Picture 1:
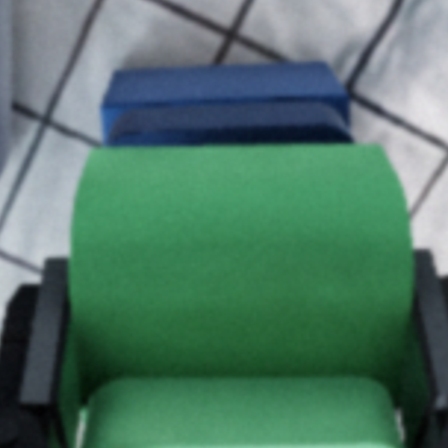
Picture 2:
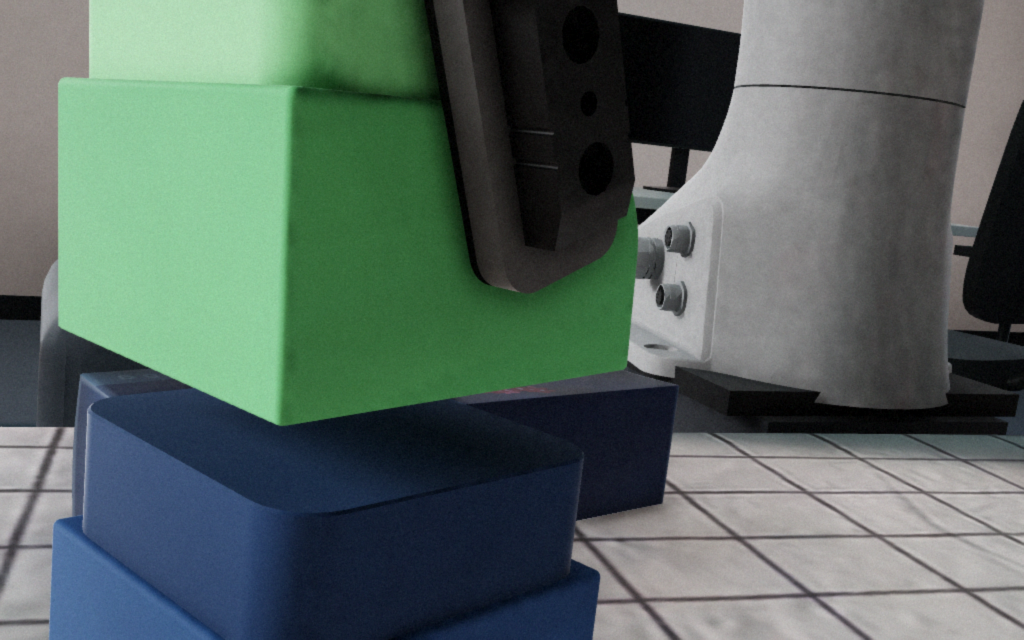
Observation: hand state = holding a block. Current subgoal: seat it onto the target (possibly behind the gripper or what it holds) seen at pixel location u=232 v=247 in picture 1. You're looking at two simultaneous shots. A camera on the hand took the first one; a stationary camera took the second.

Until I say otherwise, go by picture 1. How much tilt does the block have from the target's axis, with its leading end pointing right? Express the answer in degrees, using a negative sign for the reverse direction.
1
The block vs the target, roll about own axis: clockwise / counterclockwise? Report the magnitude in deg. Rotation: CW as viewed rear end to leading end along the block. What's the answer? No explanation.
1 deg clockwise
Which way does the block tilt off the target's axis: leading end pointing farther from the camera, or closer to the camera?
Closer
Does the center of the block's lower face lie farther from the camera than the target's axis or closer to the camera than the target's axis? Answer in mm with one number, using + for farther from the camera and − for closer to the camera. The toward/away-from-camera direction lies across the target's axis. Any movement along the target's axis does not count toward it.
0.9
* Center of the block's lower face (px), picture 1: [236, 274]
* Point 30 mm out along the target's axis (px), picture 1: [238, 308]
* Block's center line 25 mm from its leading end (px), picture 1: [239, 334]
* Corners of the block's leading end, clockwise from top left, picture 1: [88, 147], [383, 143], [362, 383], [107, 385]
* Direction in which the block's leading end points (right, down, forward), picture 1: [0.08, -0.42, 0.91]
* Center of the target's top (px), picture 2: [340, 427]
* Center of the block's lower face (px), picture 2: [343, 348]
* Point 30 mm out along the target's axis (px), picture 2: [355, 236]
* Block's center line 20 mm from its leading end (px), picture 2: [349, 218]
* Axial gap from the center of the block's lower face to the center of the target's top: 12.7 mm
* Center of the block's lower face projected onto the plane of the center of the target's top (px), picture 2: [336, 428]
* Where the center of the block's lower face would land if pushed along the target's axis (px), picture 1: [234, 250]
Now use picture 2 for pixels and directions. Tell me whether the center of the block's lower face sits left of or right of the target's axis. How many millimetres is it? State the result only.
0.5 mm left
